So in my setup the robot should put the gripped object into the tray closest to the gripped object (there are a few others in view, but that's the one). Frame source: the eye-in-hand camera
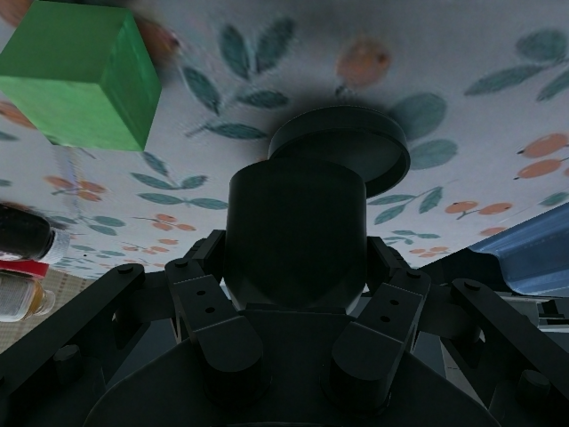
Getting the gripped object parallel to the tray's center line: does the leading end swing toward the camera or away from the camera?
Away
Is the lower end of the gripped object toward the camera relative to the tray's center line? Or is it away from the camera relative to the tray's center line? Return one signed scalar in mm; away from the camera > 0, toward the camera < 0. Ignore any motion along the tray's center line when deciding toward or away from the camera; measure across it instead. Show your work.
Leading end at (296, 194), tray at (335, 174)
Gap along the axis ≈ 15.8 mm
Pushed straight in, it lands at (297, 170)
Its miss has a component of 4.6 px toward the camera
Scale that way ≈ 0.88 px/mm
Offset = 4.6 / 0.88 = 5.2 mm
Answer: -5.2
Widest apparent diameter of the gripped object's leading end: 137 px
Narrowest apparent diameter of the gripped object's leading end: 60 px
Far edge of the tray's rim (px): (332, 202)
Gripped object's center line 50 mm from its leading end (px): (294, 282)
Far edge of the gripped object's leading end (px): (300, 217)
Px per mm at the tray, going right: 1.7
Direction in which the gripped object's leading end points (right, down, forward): [0.05, -0.93, 0.36]
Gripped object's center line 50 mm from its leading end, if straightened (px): (294, 282)
